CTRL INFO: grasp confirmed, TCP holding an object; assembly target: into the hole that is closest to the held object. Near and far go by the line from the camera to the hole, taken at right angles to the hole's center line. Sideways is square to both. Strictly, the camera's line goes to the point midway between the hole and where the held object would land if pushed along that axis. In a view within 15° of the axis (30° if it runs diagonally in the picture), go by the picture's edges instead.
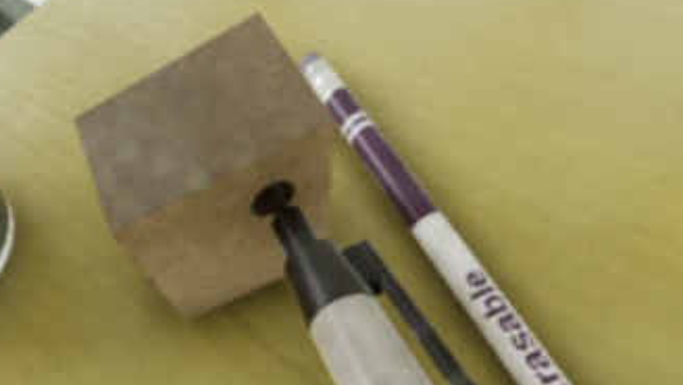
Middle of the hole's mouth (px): (272,199)
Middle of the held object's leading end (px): (285,218)
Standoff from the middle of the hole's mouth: 6.0 mm
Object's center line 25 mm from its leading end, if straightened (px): (354,342)
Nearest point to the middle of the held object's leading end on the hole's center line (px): (286,224)
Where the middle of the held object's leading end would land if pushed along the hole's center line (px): (272,193)

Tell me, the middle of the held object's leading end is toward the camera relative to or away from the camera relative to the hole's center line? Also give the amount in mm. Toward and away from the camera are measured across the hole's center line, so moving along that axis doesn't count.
Toward, 1.8 mm

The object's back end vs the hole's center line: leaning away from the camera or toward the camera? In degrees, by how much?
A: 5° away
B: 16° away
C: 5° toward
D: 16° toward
D

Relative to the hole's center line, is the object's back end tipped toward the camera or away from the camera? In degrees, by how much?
Toward, 16°
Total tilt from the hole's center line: 16°
